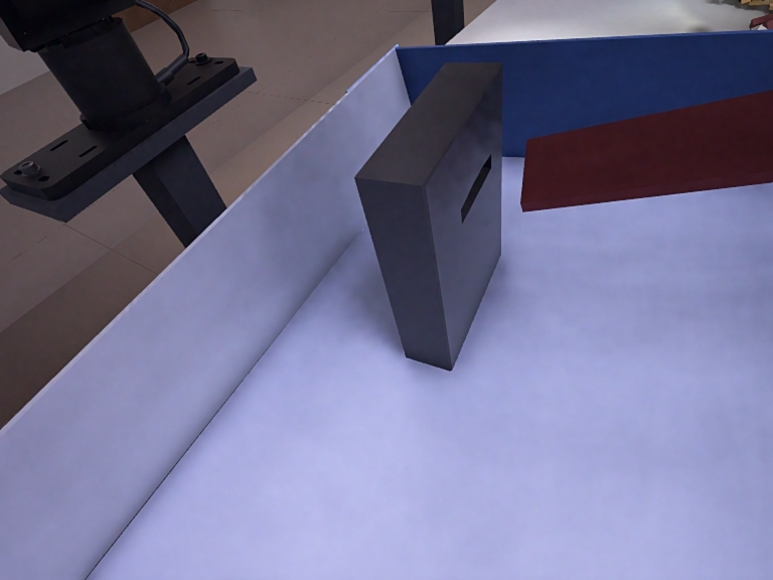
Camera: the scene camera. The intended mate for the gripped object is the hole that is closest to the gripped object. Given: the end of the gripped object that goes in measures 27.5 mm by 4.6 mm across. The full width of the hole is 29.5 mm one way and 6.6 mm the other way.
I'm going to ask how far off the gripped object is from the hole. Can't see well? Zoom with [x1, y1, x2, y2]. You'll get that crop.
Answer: [293, 20, 773, 500]
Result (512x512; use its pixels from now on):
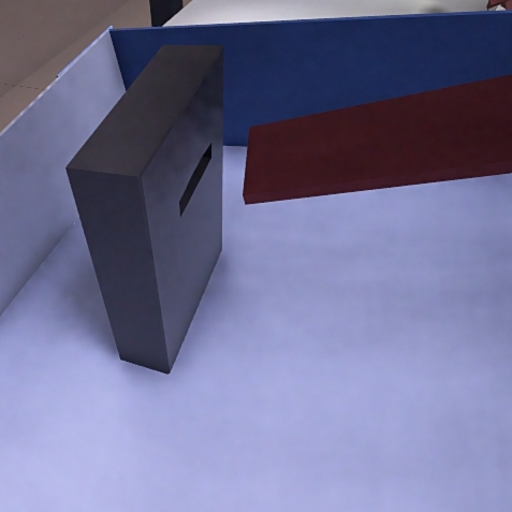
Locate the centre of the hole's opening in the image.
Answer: (196, 176)
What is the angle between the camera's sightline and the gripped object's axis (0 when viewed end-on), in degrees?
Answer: 80 degrees
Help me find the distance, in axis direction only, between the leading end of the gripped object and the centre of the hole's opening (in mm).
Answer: 12.8 mm
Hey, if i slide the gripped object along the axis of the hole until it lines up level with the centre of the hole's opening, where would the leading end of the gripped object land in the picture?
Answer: (203, 159)
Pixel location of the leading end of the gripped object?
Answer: (247, 164)
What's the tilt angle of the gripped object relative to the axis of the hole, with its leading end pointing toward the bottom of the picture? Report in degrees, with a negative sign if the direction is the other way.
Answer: 15
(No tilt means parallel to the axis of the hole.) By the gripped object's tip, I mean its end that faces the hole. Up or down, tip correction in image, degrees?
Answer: Up 15°
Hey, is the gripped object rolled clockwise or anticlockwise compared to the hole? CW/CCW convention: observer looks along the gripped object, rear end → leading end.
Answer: Anticlockwise
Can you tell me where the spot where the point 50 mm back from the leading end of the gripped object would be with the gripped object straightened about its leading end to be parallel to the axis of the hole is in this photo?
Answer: (455, 185)
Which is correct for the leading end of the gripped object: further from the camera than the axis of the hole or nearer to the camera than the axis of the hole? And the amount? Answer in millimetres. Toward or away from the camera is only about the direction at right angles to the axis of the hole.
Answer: Further, 5.0 mm
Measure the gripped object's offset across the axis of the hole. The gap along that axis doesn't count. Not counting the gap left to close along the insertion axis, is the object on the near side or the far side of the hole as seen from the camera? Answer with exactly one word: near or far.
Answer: far
